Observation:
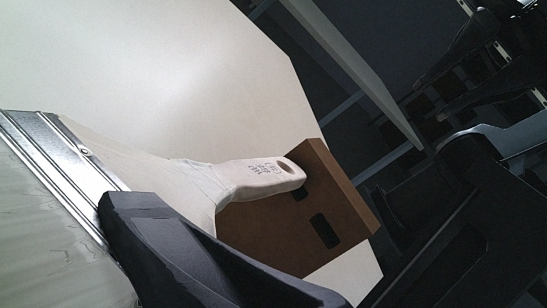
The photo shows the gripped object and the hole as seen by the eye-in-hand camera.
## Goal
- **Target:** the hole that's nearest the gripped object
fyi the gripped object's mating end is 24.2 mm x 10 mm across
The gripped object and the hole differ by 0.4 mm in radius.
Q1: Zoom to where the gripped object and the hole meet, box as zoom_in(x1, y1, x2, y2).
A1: zoom_in(230, 110, 340, 220)
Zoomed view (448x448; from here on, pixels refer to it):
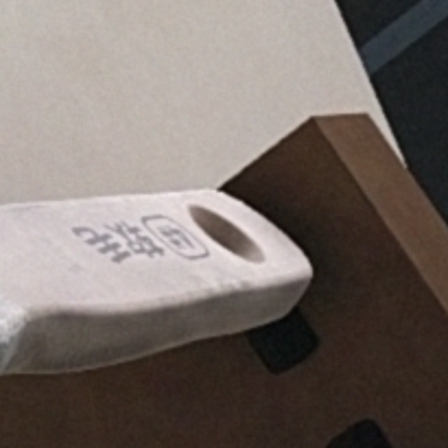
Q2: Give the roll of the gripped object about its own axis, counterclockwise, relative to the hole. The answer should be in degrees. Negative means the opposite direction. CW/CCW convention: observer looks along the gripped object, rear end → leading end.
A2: 17.3
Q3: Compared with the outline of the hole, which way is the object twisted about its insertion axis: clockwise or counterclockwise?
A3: It's twisted counterclockwise.
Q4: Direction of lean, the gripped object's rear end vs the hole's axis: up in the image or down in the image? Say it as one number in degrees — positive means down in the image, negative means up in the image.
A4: -1.1
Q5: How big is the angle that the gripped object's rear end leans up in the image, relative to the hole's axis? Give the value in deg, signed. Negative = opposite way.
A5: 1.1
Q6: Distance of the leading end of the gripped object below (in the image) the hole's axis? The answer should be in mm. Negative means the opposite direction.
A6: -8
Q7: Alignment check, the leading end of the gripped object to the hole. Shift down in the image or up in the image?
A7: Down
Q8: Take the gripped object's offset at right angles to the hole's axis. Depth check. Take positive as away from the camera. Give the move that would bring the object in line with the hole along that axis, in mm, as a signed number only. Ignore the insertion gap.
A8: +5
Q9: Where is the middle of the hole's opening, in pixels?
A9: (258, 301)
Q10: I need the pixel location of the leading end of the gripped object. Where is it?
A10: (262, 249)
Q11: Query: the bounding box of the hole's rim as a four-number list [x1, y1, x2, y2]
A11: [194, 223, 323, 380]
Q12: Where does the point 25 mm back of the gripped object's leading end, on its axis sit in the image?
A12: (205, 260)
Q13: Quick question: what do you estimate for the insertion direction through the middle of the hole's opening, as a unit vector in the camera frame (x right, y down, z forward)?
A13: [0.40, -0.05, 0.92]
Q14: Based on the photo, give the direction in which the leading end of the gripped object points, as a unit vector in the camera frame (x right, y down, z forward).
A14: [0.40, -0.03, 0.92]
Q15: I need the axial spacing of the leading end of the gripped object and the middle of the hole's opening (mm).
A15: 5
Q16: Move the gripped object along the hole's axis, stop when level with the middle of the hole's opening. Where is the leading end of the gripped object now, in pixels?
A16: (273, 247)
